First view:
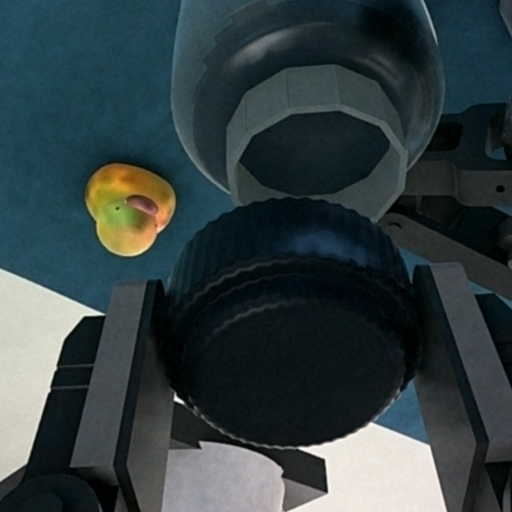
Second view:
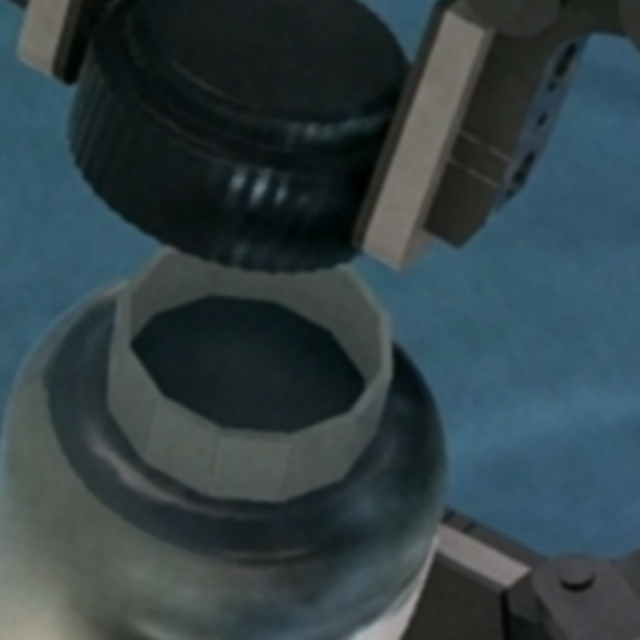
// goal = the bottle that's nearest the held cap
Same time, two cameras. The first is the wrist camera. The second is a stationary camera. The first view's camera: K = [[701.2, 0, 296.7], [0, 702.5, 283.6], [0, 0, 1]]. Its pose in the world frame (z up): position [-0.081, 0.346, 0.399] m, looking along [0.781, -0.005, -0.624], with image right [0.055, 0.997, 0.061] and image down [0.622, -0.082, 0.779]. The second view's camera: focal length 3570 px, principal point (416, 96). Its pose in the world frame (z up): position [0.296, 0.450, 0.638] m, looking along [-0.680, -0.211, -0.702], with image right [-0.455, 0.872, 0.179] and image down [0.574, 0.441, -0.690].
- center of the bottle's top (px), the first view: (317, 179)
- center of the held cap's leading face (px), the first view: (288, 297)
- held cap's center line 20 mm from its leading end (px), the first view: (294, 382)
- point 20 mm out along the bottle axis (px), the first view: (325, 256)
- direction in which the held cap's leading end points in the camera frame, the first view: [-0.05, -0.63, 0.77]
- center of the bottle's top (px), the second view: (255, 331)
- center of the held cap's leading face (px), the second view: (232, 166)
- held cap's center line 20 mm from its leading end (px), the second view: (273, 34)
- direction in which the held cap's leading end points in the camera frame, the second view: [-0.27, 0.79, 0.55]
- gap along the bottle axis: 27.4 mm
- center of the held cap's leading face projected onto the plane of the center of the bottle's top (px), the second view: (201, 312)
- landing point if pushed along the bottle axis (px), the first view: (281, 187)

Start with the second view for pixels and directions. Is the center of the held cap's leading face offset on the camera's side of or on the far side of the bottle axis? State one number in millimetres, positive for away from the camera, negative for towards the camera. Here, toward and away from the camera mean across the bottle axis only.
1.2

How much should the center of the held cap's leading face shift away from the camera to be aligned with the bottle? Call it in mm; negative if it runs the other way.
-1.2

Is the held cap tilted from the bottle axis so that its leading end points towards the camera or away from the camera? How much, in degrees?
towards, 11°

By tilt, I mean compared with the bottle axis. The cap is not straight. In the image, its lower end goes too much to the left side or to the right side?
left

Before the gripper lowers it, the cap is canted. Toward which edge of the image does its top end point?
Right
